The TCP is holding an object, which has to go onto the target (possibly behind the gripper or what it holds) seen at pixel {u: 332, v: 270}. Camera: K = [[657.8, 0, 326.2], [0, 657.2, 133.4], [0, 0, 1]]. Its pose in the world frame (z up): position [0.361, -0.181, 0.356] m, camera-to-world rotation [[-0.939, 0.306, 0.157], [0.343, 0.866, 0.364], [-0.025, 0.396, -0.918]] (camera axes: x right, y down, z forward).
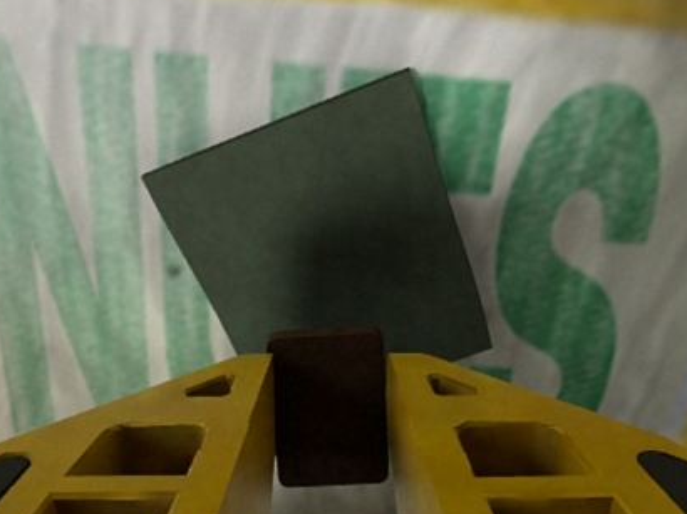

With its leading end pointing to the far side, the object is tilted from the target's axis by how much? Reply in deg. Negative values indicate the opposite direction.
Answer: +10.4

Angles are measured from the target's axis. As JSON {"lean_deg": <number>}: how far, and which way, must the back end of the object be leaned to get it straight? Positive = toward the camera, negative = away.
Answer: {"lean_deg": -10.4}

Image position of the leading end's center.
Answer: [329, 404]

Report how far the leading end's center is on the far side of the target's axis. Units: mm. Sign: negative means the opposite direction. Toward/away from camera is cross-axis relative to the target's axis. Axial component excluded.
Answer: +5.8

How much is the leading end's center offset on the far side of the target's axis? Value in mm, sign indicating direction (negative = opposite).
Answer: +5.8

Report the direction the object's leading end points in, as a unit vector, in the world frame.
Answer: [0.08, 0.16, -0.98]

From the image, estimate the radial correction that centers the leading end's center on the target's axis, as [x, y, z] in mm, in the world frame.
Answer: [-2.0, -5.5, 0.0]

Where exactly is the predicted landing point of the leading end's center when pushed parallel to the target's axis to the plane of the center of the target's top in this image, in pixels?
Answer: [332, 298]

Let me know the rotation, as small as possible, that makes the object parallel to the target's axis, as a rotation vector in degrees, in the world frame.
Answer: [-9, 5, 0]

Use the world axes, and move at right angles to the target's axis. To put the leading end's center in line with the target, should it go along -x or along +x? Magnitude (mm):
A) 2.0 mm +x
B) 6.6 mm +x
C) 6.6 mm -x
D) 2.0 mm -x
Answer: D

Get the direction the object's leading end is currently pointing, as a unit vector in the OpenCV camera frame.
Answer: [0.00, -0.22, 0.97]

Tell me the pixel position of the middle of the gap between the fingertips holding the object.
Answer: [328, 382]
